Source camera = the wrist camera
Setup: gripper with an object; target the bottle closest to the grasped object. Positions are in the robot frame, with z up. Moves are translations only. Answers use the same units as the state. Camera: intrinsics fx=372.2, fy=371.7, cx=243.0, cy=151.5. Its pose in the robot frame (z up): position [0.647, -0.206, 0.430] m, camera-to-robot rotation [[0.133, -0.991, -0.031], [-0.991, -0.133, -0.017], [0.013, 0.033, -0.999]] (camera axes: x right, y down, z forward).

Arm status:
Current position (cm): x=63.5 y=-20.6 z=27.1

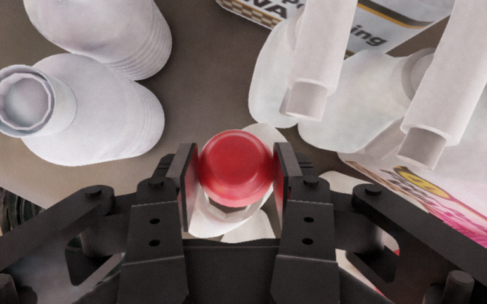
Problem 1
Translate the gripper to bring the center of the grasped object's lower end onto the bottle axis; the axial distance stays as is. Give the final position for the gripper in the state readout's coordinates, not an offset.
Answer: x=62.2 y=-20.5 z=27.1
